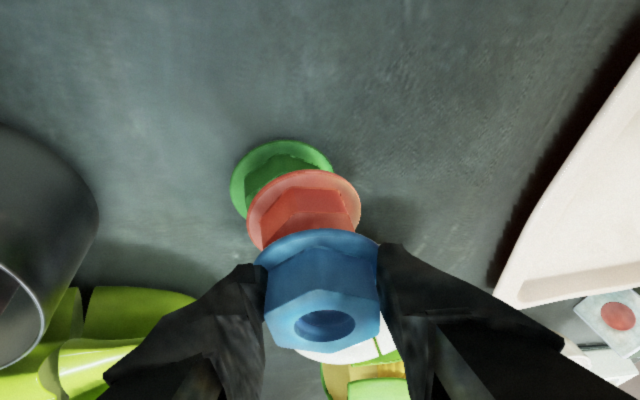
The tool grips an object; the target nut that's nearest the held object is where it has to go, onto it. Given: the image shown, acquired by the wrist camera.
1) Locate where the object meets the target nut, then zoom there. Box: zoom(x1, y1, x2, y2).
zoom(190, 140, 430, 380)
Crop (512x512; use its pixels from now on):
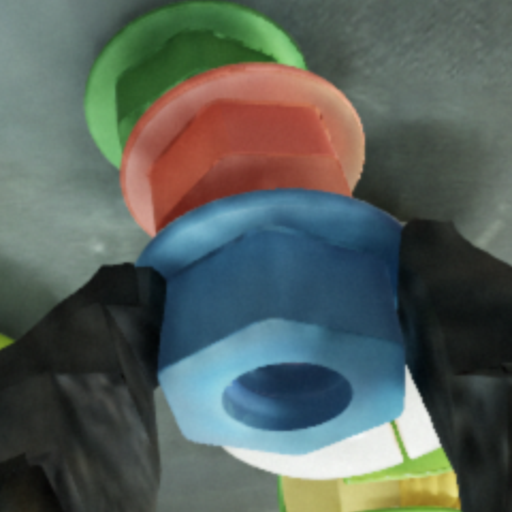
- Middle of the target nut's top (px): (262, 231)
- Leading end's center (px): (280, 290)
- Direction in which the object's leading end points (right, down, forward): [-0.05, -0.62, 0.78]
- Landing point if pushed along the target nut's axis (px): (265, 239)
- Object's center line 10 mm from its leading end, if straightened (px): (301, 366)

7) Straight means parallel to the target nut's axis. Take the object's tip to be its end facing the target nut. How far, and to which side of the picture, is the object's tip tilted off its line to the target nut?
10° to the right

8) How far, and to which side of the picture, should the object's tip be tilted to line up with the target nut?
10° to the left

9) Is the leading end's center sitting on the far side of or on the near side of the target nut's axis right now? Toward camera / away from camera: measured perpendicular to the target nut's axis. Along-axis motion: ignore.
Far side
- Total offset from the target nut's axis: 1.6 mm
